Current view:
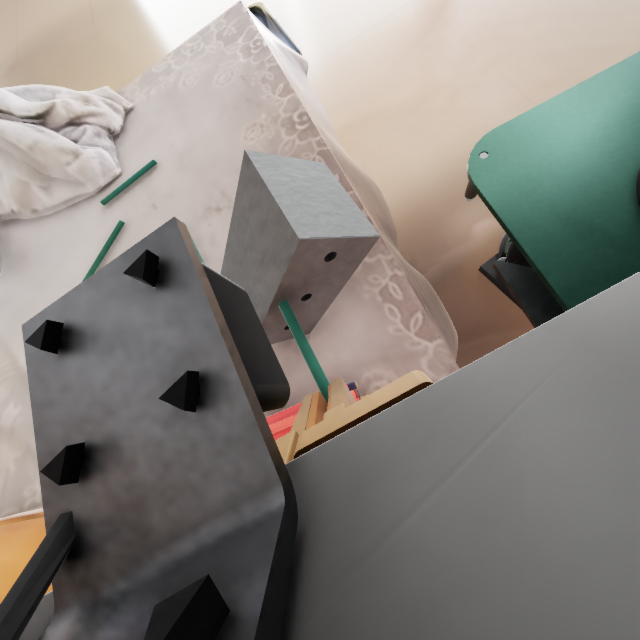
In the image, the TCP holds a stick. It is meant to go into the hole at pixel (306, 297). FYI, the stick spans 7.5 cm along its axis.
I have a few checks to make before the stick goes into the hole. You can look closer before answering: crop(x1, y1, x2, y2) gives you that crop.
crop(210, 250, 340, 380)
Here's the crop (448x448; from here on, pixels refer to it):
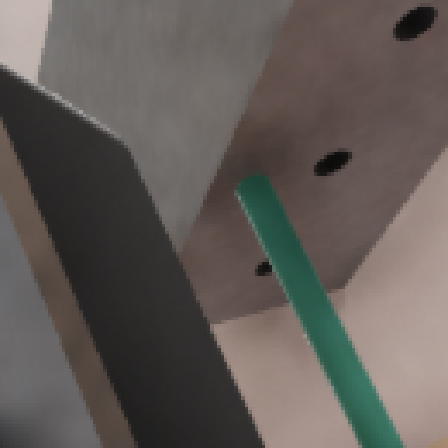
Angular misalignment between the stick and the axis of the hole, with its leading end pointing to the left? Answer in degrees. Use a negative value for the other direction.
-1
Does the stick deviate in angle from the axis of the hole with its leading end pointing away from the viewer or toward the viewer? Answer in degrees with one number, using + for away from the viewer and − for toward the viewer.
-1
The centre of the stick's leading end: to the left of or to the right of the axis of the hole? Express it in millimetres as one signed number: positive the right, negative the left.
-12
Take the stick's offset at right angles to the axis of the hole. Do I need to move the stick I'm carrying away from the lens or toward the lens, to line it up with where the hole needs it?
I need to move it away from the lens.
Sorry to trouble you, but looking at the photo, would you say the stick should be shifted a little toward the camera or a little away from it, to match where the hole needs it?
away
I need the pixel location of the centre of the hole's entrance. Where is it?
(332, 163)
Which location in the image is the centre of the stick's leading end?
(250, 183)
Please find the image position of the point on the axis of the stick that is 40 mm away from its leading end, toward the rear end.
(380, 442)
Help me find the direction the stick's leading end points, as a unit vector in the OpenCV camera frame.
[-0.45, -0.83, 0.33]
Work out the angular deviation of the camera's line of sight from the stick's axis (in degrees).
64°
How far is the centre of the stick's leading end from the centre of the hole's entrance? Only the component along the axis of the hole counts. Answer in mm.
2 mm
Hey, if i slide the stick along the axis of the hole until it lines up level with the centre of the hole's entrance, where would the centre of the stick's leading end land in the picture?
(243, 169)
